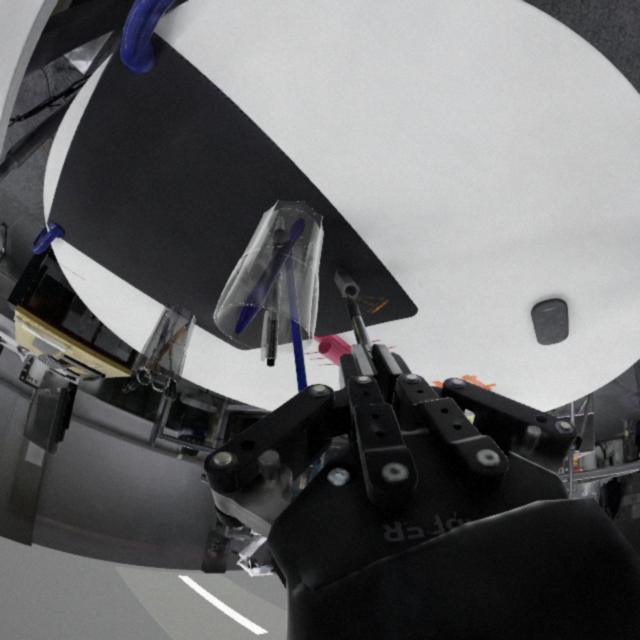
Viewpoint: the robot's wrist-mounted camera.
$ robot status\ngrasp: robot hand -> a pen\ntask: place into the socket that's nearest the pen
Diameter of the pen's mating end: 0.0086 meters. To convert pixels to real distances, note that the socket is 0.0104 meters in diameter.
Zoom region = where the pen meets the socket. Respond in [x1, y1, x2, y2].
[300, 250, 400, 350]
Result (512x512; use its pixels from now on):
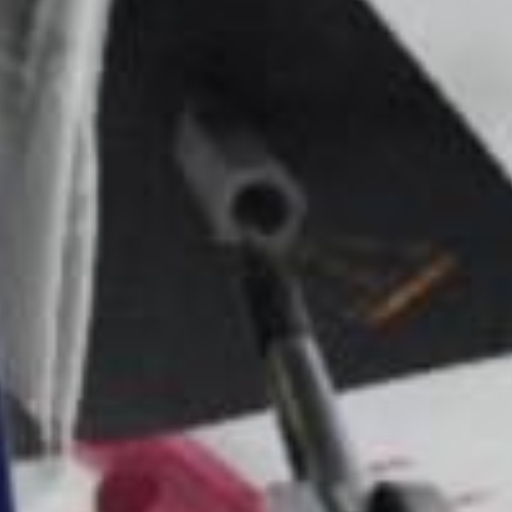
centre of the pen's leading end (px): (246, 232)
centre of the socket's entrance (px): (260, 209)
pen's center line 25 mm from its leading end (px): (260, 271)
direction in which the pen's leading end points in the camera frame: [0.00, -0.33, 0.95]
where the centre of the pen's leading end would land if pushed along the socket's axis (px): (236, 215)
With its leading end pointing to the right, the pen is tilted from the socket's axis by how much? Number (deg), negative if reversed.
4
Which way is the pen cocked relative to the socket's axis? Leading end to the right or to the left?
right
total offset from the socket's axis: 4.5 mm
